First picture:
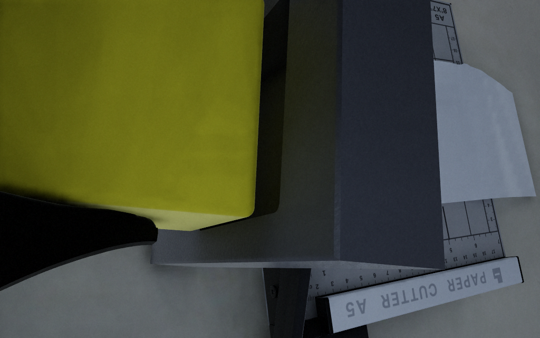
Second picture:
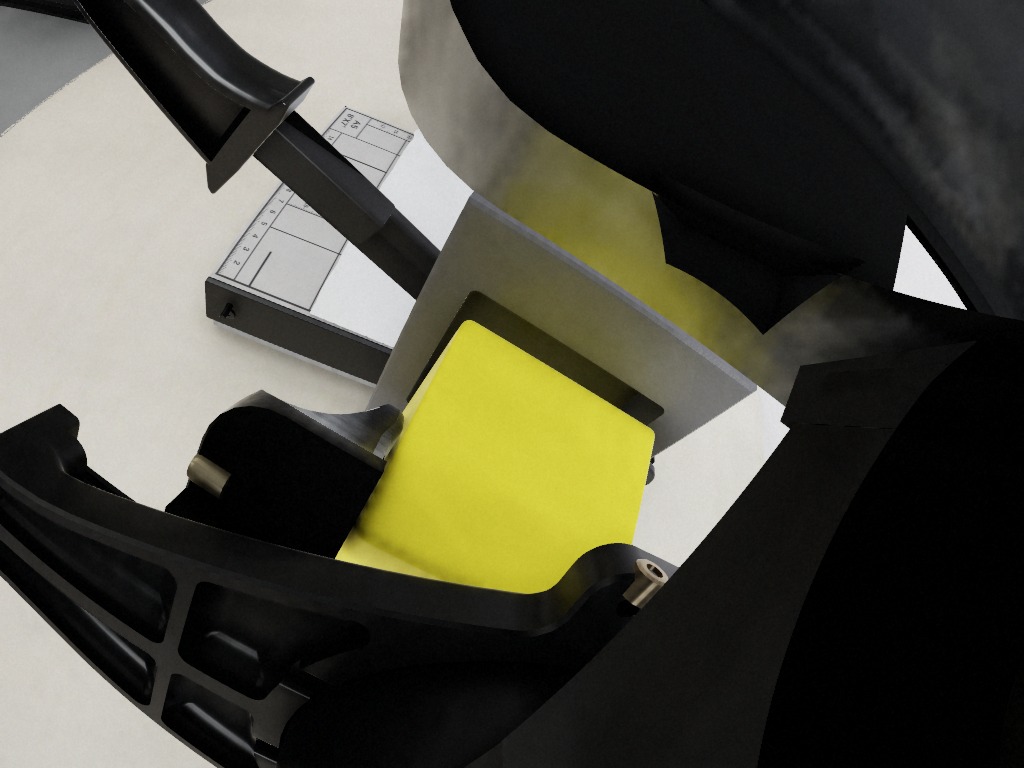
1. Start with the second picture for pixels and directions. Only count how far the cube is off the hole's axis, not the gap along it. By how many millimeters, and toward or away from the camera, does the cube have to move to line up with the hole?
4 mm toward the camera.
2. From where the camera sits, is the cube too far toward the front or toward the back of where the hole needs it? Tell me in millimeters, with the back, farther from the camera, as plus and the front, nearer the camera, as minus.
+4 mm
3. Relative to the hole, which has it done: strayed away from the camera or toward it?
away
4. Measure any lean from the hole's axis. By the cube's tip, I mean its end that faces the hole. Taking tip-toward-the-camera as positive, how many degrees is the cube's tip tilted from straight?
3.1 degrees
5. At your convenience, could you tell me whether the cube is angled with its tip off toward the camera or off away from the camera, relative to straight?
Toward
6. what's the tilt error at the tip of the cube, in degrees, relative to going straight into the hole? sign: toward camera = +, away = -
+3.1°
